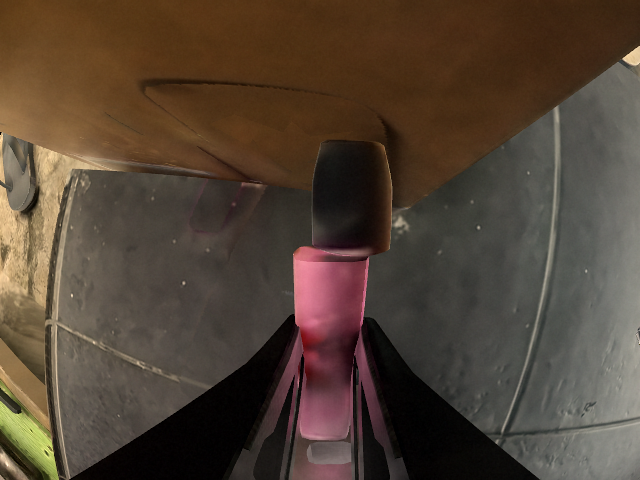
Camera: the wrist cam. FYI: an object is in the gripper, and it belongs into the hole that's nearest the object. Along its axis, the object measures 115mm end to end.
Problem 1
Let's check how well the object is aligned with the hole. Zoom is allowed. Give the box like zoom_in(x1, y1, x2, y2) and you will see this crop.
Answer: zoom_in(190, 280, 390, 480)
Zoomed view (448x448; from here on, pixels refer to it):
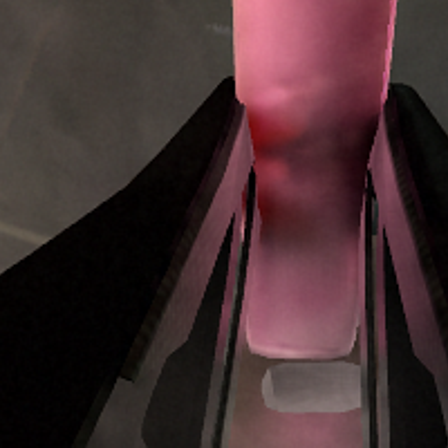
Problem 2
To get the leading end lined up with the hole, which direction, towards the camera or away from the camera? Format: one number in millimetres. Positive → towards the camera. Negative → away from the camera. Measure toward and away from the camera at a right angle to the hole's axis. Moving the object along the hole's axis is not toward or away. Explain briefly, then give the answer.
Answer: Leading end at (300, 337), hole at (314, 387)
Gap along the axis ≈ 17.7 mm
Pushed straight in, it lands at (305, 377)
Its miss has a component of 10.5 px away from the camera
Scale that way ≈ 3.98 px/mm
Offset = 10.5 / 3.98 = 2.6 mm
Answer: 2.6
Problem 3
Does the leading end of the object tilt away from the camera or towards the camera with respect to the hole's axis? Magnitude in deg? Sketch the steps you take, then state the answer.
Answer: Leading end at (300, 337)
50 mm back along its center line: (307, 158)
If it were straight, that would be at (284, 162)
The difference has a component of 3.0 px away from the camera
At about 4.81 px/mm, that's 3.0 / 4.81 = 0.6 mm
Its back end leans asin(0.6 / 50) = 1° that way, so its leading end points towards the camera
Answer: 1 deg towards
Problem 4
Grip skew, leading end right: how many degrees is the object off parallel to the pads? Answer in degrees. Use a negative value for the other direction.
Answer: 0
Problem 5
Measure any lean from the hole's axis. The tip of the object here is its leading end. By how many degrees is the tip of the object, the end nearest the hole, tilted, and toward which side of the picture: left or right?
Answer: 4° to the left
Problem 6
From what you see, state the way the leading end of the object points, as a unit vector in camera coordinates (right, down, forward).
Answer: [-0.01, 0.91, 0.41]
